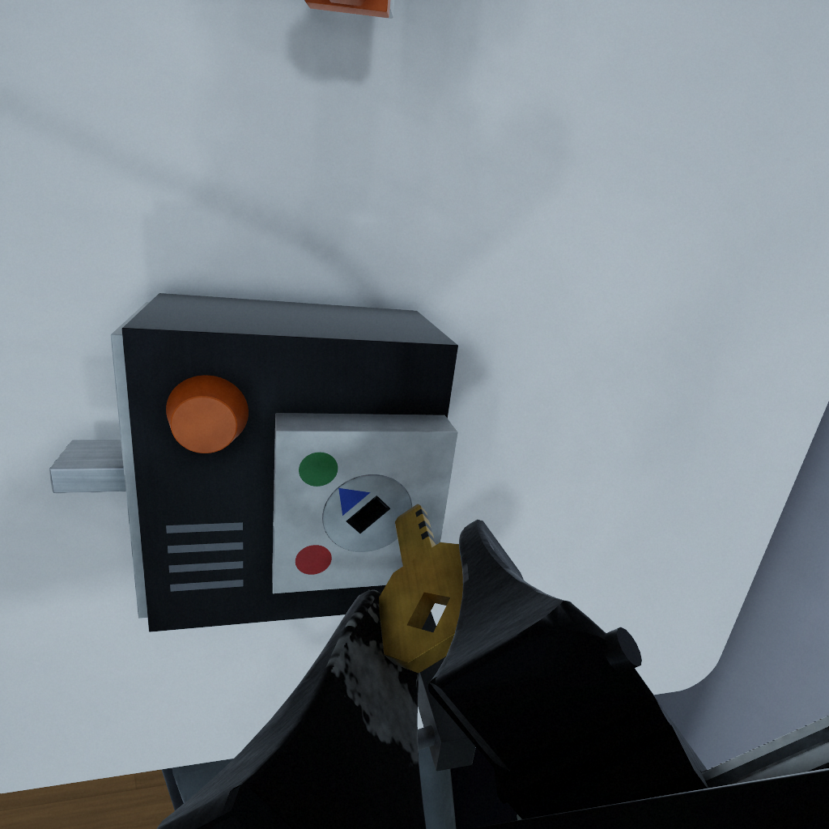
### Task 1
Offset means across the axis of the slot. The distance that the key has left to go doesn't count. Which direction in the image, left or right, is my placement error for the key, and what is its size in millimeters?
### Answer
Right, 13 mm

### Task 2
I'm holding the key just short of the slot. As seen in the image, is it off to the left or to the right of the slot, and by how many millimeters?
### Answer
To the right, 13 mm

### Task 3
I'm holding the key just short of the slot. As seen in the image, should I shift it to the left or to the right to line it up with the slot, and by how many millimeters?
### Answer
To the left, 13 mm

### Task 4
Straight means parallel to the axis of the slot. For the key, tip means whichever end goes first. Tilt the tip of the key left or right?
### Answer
Left

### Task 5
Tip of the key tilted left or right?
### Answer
Right
